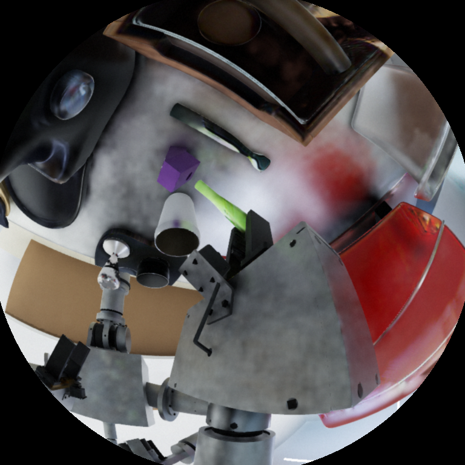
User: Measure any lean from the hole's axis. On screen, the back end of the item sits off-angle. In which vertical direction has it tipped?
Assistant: Down
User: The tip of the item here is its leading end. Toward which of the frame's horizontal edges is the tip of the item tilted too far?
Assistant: Toward the top edge
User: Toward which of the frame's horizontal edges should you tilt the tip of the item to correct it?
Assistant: Toward the bottom edge
